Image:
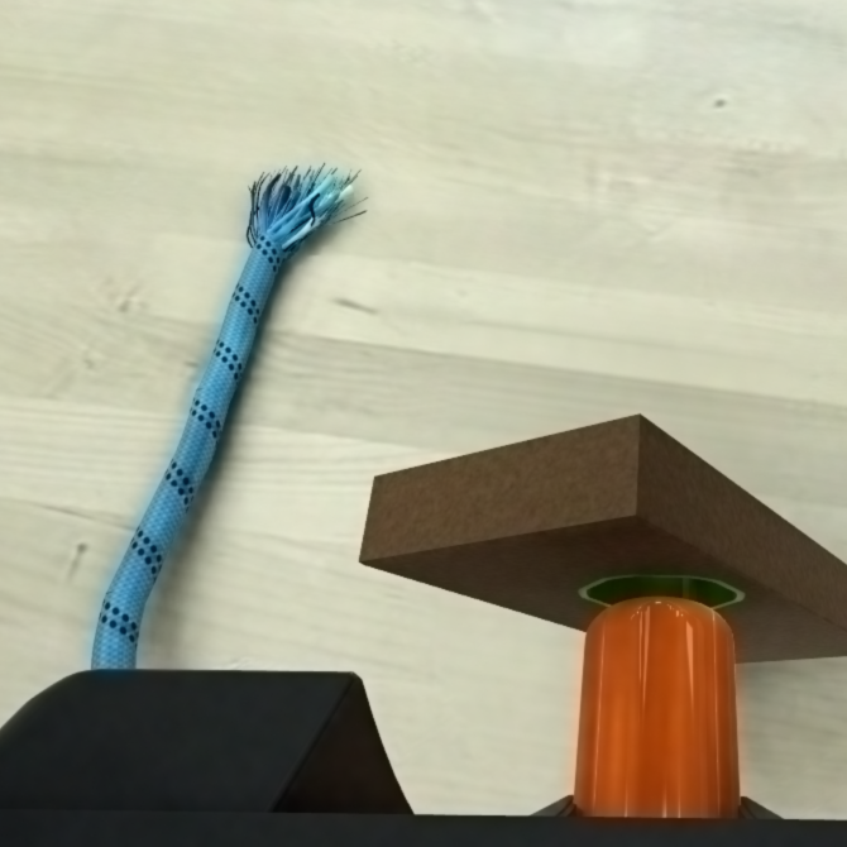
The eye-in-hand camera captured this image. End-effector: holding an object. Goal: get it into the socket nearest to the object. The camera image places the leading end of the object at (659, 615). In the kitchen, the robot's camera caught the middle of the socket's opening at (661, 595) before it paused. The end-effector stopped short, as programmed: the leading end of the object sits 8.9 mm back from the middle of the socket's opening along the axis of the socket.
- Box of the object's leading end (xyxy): [597, 590, 721, 638]
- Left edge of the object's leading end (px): (597, 614)
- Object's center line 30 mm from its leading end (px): (657, 775)
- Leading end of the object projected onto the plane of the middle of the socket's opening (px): (660, 572)
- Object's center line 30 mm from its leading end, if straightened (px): (655, 778)

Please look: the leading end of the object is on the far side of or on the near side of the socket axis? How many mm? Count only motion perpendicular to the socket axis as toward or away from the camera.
Near side, 20.4 mm

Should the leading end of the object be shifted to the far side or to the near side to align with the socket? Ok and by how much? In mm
Far side, 20.4 mm

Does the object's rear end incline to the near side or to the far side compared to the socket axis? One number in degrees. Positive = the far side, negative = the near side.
-10.5

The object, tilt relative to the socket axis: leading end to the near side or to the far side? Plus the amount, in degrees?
Far side, 10.5°
